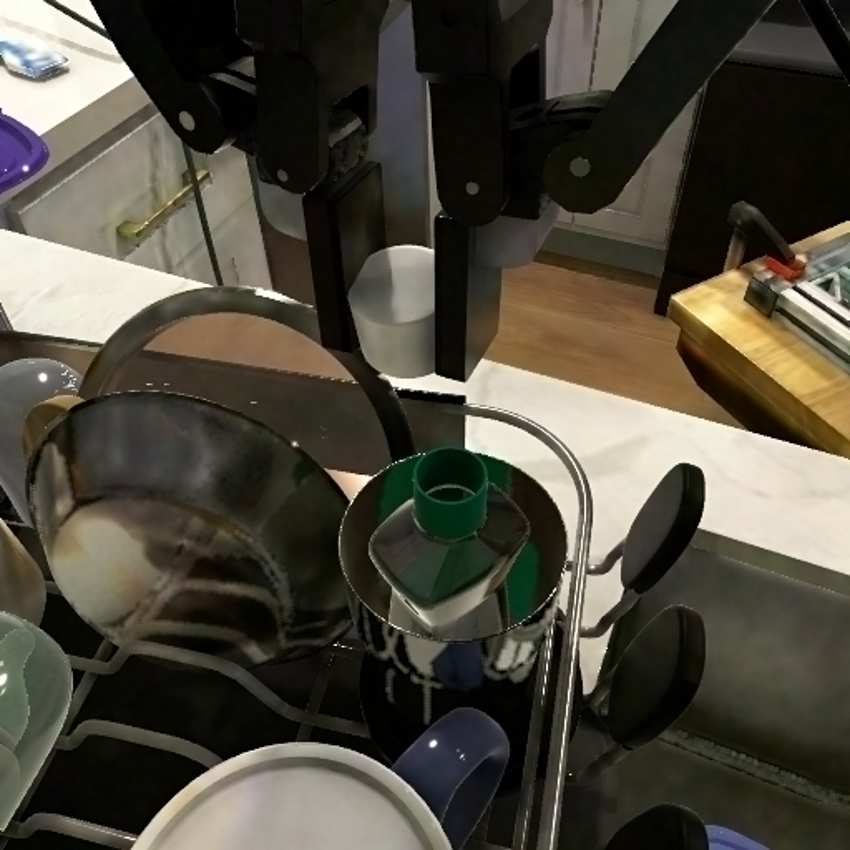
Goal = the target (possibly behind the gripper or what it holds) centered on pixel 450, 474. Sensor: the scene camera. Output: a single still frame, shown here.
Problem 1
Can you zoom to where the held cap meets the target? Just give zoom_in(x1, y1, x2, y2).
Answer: zoom_in(190, 260, 580, 650)
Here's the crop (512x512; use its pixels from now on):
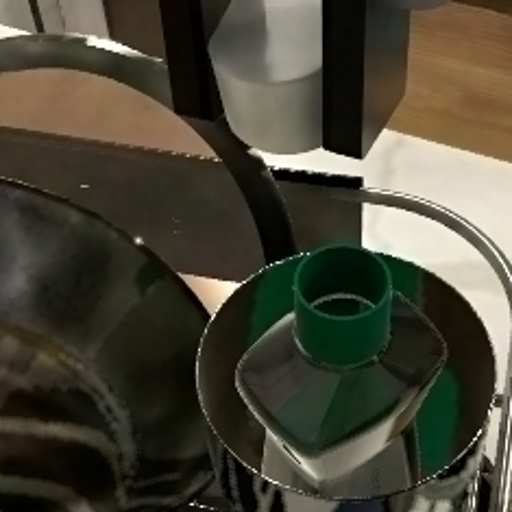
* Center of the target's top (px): (342, 280)
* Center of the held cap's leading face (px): (291, 101)
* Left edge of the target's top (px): (293, 281)
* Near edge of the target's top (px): (344, 320)
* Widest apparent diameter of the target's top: 98 px
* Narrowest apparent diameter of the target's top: 76 px
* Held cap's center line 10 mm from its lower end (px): (284, 62)
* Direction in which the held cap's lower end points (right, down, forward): [0.11, 0.54, 0.83]
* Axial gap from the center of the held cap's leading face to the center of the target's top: 46 mm
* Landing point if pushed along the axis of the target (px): (300, 273)

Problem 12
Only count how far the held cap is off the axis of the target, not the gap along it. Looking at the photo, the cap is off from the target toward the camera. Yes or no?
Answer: No

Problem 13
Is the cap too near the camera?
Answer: No

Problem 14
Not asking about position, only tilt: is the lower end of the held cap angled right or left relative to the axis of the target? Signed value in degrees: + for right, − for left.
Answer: 4.8

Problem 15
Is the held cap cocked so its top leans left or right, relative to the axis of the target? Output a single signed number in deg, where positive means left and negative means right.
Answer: 4.8

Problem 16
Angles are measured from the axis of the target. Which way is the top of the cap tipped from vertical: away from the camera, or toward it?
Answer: toward

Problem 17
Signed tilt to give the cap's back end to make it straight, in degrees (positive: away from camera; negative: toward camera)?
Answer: +10.1°
